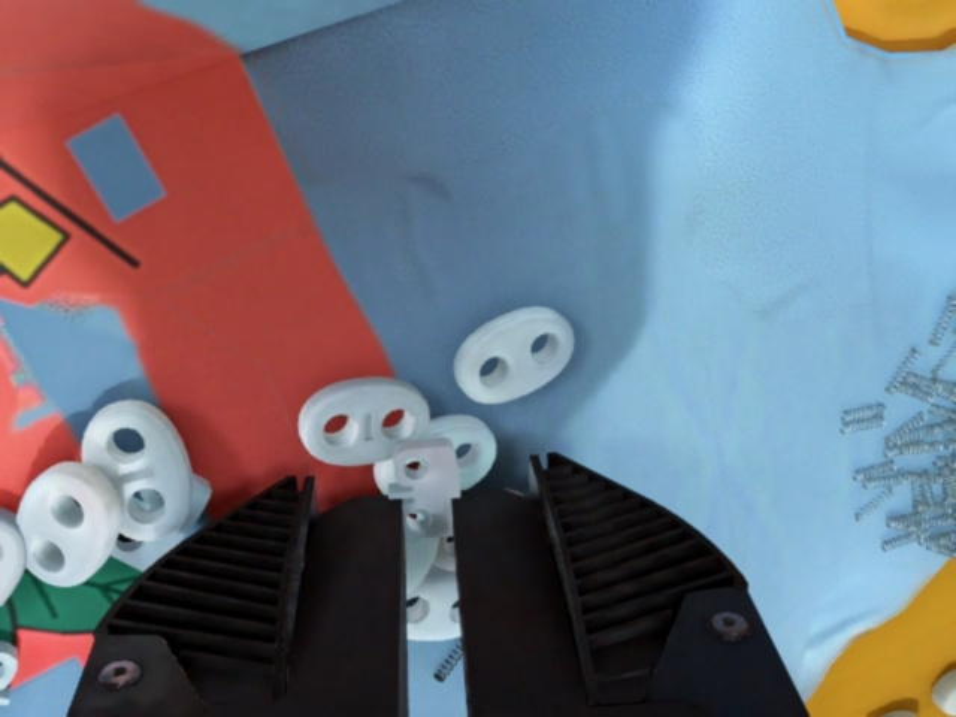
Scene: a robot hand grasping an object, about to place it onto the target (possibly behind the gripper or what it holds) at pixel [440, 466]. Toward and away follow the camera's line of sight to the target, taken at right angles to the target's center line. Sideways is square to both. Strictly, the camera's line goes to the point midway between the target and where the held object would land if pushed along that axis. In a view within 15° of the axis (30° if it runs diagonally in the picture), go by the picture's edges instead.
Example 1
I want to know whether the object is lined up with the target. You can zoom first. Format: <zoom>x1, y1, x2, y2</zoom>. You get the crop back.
<zoom>300, 320, 570, 590</zoom>
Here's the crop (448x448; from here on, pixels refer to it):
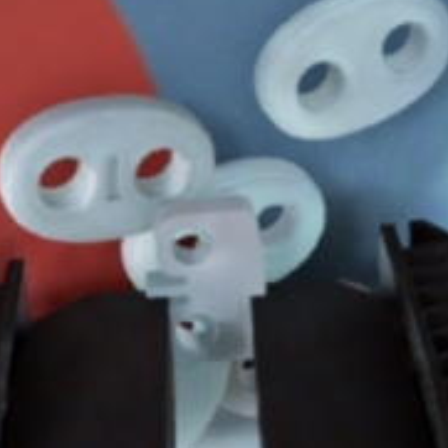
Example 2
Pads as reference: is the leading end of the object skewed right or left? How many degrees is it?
Left, 0.3°
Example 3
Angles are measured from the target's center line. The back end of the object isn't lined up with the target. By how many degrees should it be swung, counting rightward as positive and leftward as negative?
+16.4°
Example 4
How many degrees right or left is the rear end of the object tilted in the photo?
16.4° left.
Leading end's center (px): [204, 272]
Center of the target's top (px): [232, 243]
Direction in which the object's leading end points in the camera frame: [-0.07, -0.42, 0.91]
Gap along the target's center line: 5 mm
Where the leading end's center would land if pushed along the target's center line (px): [190, 252]
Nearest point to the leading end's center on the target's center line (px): [247, 262]
